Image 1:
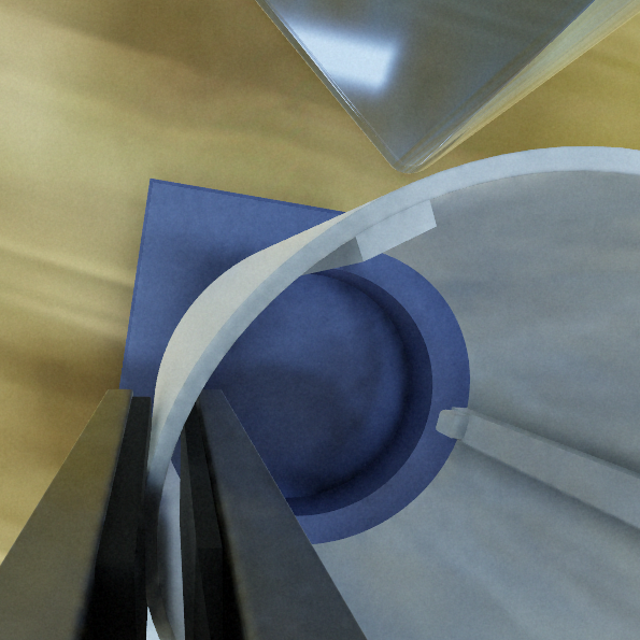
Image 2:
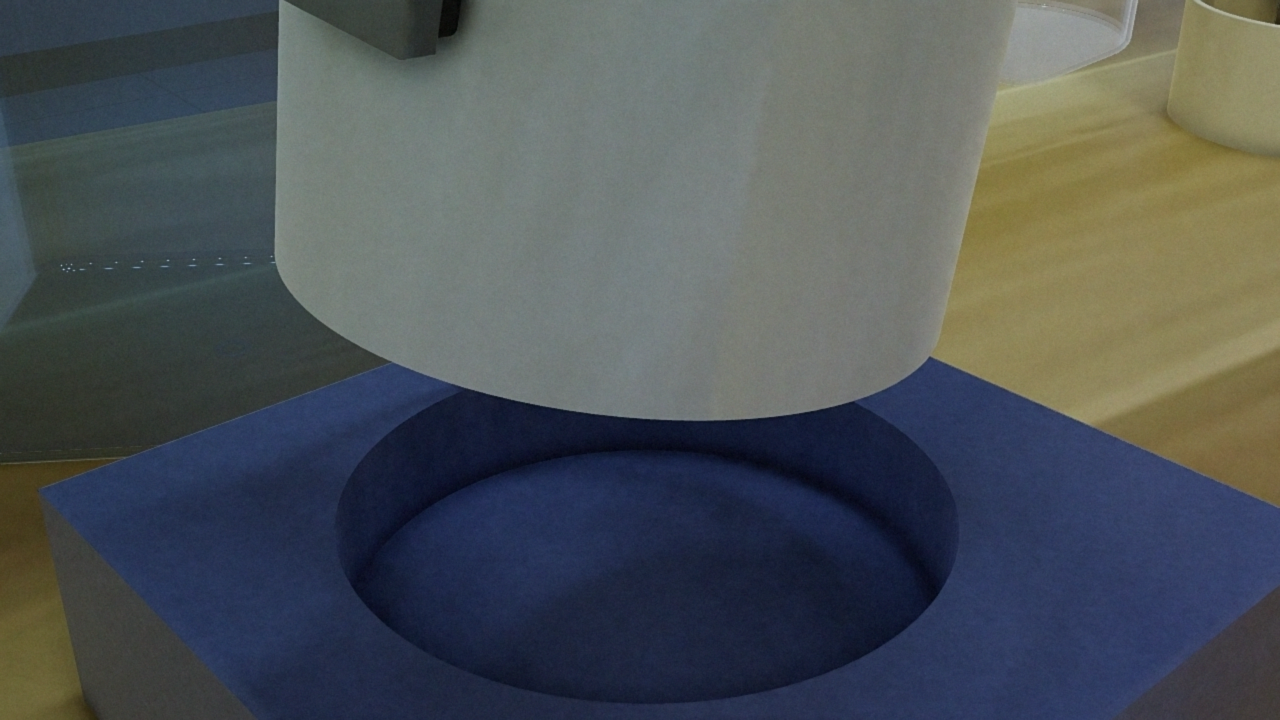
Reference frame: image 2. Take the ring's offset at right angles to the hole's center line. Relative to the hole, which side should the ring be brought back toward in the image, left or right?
Right
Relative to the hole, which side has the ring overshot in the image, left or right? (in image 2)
Left
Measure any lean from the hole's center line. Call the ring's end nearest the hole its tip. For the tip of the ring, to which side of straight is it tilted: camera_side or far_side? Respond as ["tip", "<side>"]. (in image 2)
["tip", "camera_side"]
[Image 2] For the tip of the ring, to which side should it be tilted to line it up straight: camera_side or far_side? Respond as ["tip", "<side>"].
["tip", "far_side"]
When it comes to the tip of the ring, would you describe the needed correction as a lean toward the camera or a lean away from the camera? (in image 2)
Away
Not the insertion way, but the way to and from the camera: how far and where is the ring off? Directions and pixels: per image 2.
1.1 mm too close to the camera
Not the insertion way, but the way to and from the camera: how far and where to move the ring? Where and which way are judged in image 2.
1.1 mm farther from the camera
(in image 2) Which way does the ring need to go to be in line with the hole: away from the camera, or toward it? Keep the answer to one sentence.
It needs to go away from the camera.
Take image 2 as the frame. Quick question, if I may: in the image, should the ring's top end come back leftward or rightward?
It should come back 7° leftward.
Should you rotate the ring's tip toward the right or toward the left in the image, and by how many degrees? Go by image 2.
Toward the right, 7°
